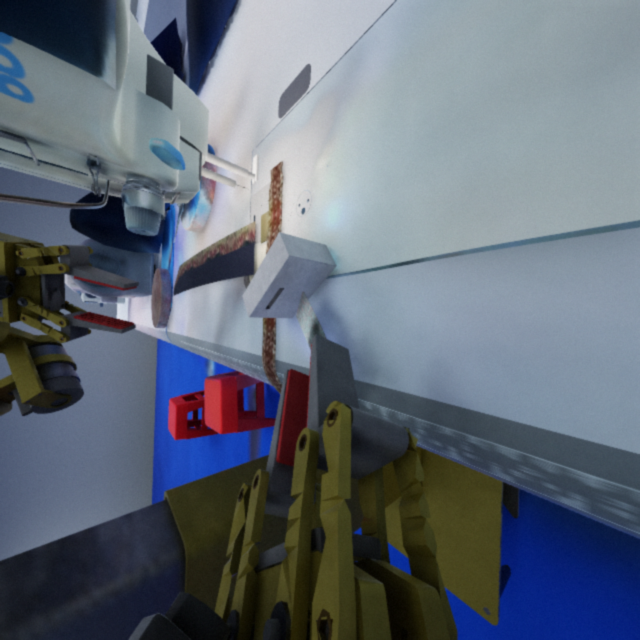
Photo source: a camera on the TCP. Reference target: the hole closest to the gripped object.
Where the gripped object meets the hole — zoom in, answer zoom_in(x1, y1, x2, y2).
zoom_in(240, 240, 360, 360)
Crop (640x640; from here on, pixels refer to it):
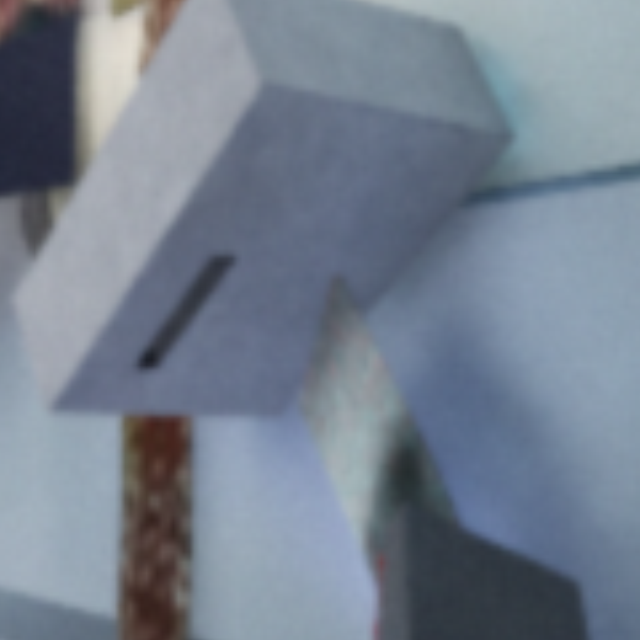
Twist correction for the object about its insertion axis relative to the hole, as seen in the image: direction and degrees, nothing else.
clockwise 14°
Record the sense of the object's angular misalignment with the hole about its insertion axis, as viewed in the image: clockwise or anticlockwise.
anticlockwise
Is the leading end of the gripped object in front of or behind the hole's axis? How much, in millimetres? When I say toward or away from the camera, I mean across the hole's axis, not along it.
In front, 1.1 mm
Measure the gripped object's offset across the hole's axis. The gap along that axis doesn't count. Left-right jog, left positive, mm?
17.7 mm
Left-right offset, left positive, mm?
-17.7 mm
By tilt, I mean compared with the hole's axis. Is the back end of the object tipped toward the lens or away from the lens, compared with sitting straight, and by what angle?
Toward the lens, 14°
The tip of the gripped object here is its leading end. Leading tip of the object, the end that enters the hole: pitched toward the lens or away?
Away
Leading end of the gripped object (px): [318, 341]
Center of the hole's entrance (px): [183, 315]
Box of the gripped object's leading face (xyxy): [296, 275, 341, 402]
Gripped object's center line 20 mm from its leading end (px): [354, 437]
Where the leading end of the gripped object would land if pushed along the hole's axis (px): [291, 272]
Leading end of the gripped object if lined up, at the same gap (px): [207, 385]
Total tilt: 14°
